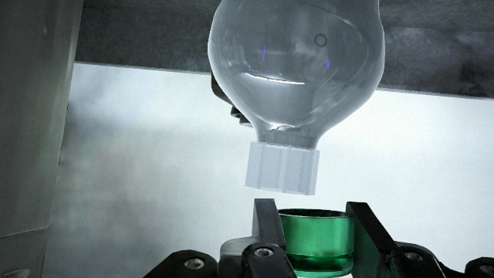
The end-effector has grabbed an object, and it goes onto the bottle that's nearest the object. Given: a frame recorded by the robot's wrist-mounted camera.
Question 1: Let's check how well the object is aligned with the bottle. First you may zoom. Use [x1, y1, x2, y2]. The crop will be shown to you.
[200, 18, 460, 278]
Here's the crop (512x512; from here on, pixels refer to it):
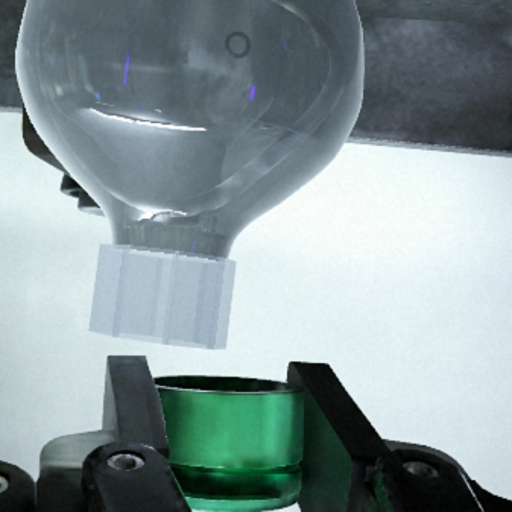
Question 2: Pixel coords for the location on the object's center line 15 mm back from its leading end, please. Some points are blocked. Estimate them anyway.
(218, 466)
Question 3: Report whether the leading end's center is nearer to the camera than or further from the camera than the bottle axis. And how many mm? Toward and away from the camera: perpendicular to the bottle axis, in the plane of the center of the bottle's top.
Can't tell exactly from this view: probably between 7.0 mm nearer and 13.0 mm further. I'd look again from closer, or from another side.
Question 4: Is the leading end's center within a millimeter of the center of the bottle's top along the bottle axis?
no
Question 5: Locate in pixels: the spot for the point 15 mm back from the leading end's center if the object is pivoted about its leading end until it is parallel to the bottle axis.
(209, 465)
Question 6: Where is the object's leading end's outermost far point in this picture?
(217, 375)
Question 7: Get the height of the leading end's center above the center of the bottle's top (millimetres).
6.2 mm
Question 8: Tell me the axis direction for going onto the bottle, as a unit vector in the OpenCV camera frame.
[0.13, -0.99, 0.05]
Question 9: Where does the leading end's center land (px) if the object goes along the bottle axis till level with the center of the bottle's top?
(224, 349)
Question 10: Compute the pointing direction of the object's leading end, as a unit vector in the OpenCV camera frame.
[0.03, -1.00, 0.06]
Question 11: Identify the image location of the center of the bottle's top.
(157, 340)
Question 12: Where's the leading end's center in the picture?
(219, 382)
